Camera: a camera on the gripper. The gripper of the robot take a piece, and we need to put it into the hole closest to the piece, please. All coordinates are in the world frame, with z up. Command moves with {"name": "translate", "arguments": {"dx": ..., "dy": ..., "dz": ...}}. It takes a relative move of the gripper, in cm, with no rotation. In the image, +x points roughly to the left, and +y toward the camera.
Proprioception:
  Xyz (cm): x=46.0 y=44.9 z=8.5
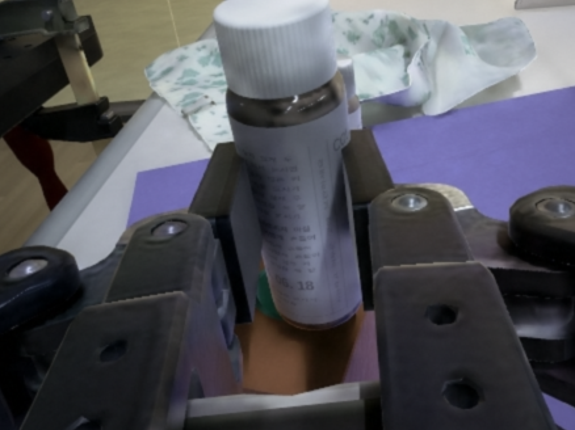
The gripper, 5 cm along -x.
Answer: {"name": "translate", "arguments": {"dx": -5.0, "dy": 0.0, "dz": 0.0}}

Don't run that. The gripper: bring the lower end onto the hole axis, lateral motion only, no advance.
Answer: {"name": "translate", "arguments": {"dx": 0.4, "dy": -1.5, "dz": 0.0}}
